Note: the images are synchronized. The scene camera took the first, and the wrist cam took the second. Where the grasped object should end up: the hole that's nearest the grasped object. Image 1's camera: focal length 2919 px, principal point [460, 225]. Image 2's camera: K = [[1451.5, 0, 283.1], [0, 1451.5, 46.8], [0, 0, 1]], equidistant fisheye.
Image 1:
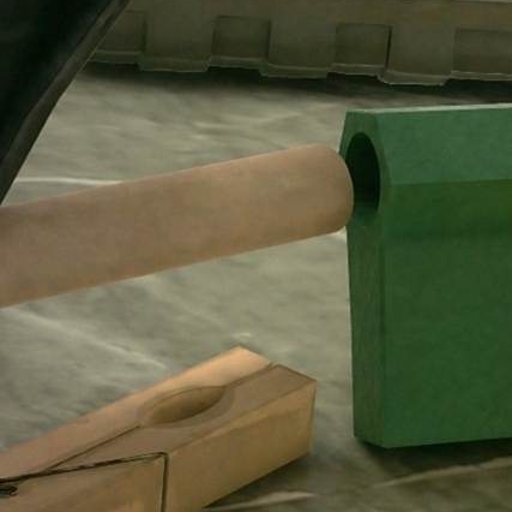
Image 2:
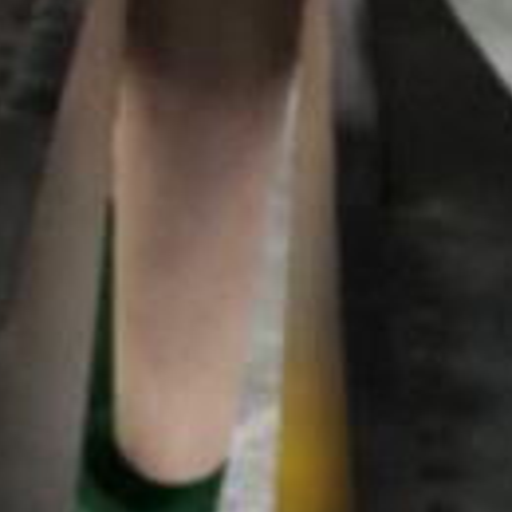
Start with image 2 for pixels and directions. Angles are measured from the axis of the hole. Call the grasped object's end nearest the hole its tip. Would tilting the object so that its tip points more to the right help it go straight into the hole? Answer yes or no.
no
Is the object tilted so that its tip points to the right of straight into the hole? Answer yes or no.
yes
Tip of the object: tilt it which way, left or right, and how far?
18.4° to the left
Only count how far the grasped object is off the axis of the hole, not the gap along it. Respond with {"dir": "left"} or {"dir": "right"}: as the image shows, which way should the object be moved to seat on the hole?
{"dir": "left"}
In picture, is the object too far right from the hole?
Yes
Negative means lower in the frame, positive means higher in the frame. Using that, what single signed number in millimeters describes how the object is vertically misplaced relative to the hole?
+2 mm
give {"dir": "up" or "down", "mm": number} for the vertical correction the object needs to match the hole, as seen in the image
{"dir": "down", "mm": 2}
